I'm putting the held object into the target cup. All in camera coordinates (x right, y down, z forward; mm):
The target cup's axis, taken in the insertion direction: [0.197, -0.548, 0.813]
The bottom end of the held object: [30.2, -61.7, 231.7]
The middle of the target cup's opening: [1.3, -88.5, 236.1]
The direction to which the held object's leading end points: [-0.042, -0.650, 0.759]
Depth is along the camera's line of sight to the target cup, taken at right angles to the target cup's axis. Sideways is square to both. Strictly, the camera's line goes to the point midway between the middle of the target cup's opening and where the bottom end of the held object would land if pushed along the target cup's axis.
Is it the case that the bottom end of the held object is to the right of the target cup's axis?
Yes
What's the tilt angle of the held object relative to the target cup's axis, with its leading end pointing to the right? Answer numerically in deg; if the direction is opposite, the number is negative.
-15
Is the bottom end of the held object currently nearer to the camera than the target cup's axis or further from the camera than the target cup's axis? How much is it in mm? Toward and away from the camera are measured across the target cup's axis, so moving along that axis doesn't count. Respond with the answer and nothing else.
Further, 4.8 mm
